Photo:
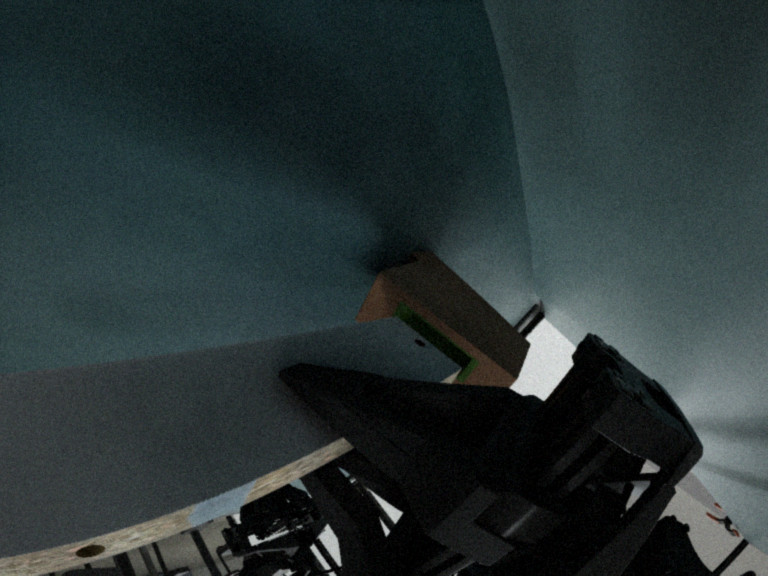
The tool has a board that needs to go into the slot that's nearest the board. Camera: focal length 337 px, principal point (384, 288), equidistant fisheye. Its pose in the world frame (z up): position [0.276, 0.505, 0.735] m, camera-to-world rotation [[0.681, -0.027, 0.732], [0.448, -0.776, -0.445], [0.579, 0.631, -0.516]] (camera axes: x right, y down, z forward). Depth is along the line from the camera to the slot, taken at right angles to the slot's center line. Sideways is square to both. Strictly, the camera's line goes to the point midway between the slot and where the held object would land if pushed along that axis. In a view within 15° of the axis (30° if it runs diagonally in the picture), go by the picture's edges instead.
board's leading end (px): (422, 351)
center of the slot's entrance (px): (432, 342)
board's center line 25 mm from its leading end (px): (399, 359)
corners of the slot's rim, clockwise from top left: (405, 306), (472, 359), (457, 377), (394, 326)
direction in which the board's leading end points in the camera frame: [0.58, -0.03, 0.82]
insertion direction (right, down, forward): [0.51, -0.19, 0.84]
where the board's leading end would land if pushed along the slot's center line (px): (430, 344)
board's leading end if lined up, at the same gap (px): (423, 349)

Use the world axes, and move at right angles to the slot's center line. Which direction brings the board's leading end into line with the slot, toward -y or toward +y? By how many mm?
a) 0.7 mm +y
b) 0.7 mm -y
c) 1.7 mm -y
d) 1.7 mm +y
d

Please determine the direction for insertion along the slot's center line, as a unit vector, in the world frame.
[0.97, 0.00, -0.25]

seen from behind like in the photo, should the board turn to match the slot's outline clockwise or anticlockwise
clockwise

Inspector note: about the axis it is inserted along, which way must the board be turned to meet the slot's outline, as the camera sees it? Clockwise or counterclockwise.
clockwise

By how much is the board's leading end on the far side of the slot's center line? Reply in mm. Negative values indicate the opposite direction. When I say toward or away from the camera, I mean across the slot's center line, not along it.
1.6

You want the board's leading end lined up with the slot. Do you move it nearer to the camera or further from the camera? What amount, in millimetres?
1.6 mm nearer

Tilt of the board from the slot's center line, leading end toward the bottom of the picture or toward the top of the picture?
down

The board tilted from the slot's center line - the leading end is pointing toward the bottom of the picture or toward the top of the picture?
down

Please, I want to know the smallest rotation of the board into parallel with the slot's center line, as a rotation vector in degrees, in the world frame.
[1, 8, 5]

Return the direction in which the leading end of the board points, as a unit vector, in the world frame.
[0.99, -0.08, -0.11]
